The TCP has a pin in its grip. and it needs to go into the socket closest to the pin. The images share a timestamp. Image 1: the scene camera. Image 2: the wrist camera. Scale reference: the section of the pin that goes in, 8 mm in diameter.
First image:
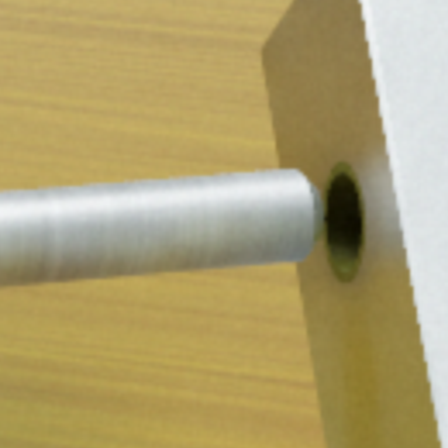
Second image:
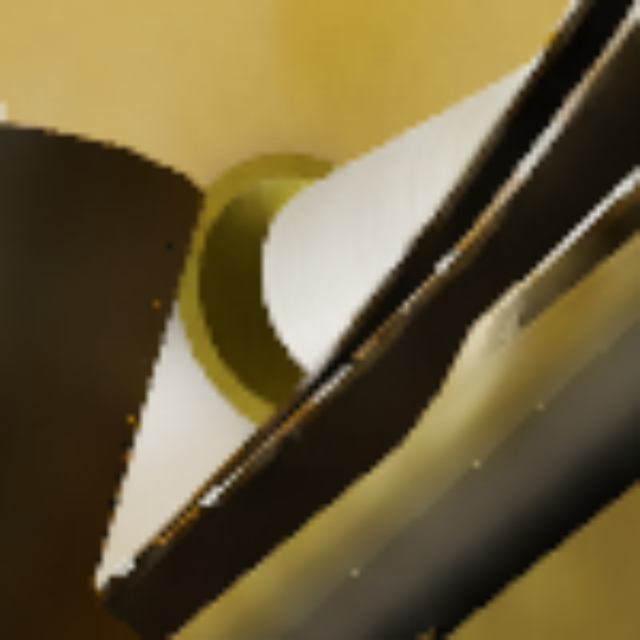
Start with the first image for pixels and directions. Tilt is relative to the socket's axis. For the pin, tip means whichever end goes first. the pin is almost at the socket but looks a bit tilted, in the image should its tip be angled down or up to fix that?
its tip should be angled down.

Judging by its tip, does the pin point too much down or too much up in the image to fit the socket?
up

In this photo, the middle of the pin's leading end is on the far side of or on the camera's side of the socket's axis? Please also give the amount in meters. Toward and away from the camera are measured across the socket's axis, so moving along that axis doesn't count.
0.0000 m

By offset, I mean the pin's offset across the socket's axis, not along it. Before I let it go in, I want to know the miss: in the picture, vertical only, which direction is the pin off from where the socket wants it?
Up

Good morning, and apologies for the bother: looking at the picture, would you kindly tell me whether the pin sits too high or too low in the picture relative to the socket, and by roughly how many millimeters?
Too high, by 0.8 mm

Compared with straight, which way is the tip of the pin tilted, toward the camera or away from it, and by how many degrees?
Away from the camera, 3°

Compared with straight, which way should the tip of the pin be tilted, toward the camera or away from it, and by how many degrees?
Toward the camera, 3°
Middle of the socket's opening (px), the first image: (343, 222)
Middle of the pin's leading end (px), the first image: (312, 214)
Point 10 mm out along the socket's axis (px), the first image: (232, 226)
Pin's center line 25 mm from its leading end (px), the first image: (34, 237)
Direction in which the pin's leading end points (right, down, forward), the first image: [0.97, -0.09, 0.22]
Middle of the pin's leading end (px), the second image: (339, 299)
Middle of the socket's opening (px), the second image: (302, 296)
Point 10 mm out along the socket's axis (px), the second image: (464, 233)
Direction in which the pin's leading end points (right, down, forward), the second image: [-0.64, 0.34, 0.69]
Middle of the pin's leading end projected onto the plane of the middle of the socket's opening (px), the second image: (295, 316)
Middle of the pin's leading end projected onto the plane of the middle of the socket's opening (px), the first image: (343, 212)
